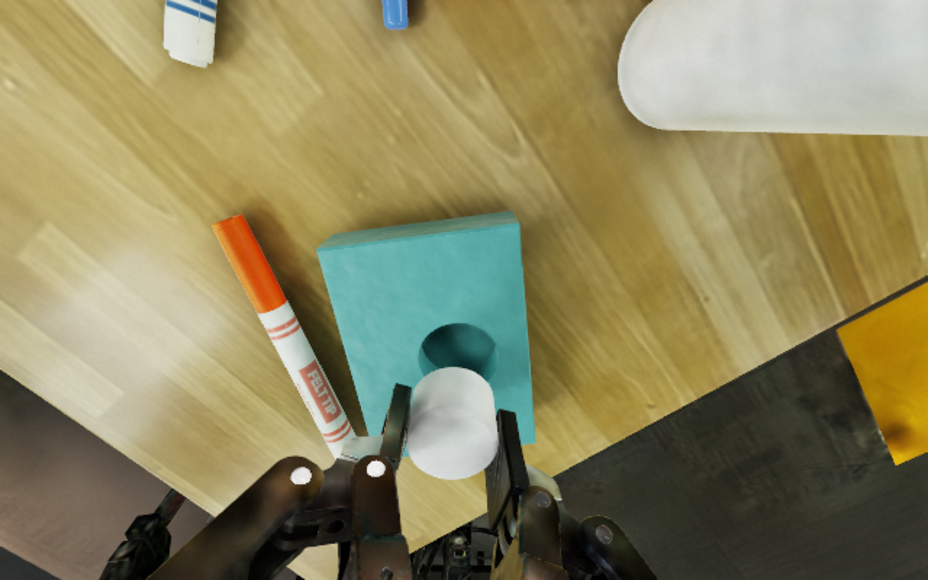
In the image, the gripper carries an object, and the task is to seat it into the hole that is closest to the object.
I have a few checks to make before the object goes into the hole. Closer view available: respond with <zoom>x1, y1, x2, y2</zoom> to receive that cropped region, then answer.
<zoom>330, 290, 560, 520</zoom>
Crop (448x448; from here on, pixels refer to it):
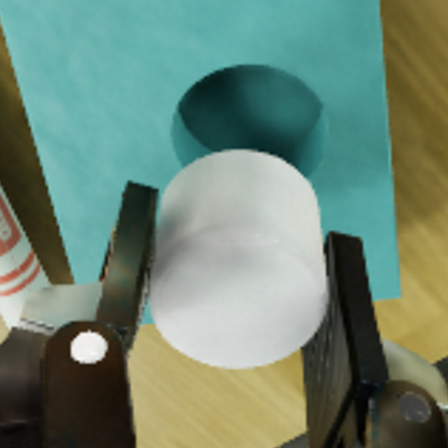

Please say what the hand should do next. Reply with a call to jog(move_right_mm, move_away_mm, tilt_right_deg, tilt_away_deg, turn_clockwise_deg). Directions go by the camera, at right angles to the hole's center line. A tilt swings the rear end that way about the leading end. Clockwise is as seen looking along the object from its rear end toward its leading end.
jog(2.2, -9.9, -1, 0, 0)

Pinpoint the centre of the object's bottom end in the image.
(239, 216)

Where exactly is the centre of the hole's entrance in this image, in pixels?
(250, 134)

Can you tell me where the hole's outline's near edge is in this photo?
(251, 64)

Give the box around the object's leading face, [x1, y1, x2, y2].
[159, 149, 317, 278]

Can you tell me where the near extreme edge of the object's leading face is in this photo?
(239, 149)

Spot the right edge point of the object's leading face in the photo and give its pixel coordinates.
(318, 216)

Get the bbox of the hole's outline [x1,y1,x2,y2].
[171, 64, 328, 198]

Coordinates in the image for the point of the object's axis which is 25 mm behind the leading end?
(238, 302)

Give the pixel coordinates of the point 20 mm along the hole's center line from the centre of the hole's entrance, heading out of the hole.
(249, 186)

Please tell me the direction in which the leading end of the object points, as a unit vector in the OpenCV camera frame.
[-0.02, -0.39, 0.92]

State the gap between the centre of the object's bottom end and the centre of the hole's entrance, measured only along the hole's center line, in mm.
17.4 mm

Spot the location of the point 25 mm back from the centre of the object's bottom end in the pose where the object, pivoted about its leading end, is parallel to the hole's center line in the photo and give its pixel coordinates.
(237, 302)

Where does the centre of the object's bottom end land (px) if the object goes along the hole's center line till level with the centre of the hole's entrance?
(240, 169)
